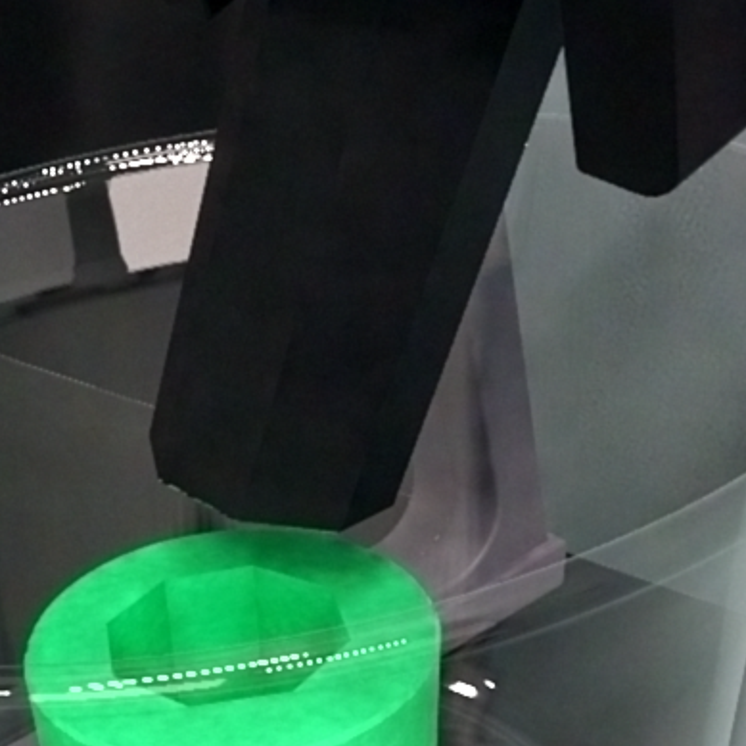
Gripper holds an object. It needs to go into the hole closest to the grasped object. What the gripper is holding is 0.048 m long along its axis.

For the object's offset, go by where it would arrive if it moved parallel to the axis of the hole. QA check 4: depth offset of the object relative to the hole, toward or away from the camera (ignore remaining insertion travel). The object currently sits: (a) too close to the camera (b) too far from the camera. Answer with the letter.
b
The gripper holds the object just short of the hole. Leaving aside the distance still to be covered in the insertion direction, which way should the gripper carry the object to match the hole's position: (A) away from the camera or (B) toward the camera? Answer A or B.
B
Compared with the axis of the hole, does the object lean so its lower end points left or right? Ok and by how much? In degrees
Left, 18.1°
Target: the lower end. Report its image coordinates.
[266, 473]
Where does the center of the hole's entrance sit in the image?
[223, 631]
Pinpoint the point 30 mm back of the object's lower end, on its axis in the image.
[378, 89]
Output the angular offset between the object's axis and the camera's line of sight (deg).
66.1°
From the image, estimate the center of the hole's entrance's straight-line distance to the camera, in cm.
11.4 cm
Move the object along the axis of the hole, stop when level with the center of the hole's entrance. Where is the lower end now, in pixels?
[274, 598]
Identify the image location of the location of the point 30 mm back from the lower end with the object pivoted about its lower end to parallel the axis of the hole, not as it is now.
[243, 94]
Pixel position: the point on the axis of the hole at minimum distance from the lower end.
[211, 505]
